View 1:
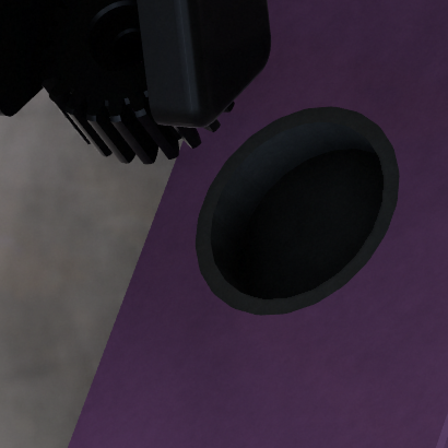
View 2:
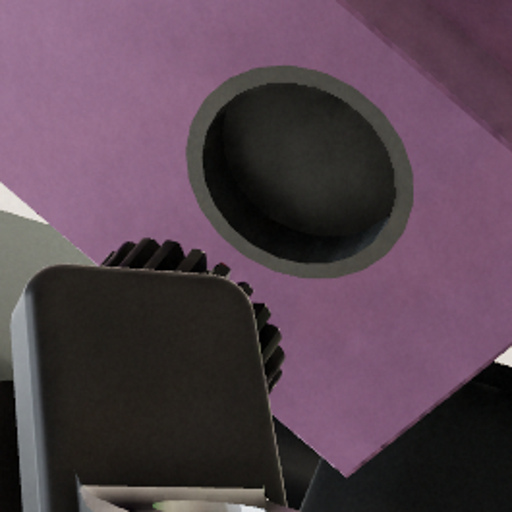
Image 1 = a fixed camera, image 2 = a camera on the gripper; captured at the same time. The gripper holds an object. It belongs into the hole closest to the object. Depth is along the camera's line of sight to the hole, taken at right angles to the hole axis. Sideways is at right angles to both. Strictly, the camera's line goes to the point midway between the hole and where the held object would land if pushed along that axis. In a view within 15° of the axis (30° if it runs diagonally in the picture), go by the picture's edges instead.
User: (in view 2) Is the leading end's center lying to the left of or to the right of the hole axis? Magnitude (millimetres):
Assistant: 0 mm
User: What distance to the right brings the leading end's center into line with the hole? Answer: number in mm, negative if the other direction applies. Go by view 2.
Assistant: 0
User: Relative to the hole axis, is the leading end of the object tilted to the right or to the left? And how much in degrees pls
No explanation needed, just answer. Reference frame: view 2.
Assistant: 1° right
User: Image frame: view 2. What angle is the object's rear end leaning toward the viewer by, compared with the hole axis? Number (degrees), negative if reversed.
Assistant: -13
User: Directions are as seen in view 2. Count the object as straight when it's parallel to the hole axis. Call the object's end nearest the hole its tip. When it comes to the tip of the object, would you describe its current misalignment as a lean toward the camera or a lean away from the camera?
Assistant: Toward
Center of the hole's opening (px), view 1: (296, 209)
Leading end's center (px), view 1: (156, 83)
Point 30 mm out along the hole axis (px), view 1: (168, 92)
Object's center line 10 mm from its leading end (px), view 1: (127, 43)
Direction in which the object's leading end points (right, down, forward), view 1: [0.26, 0.40, 0.88]
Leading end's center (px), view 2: (192, 318)
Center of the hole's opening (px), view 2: (296, 176)
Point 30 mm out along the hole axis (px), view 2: (204, 306)
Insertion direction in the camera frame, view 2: [0.40, -0.49, 0.78]
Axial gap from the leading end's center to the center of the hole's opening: 33 mm
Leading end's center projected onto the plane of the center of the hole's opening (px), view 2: (294, 175)
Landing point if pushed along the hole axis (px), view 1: (296, 211)
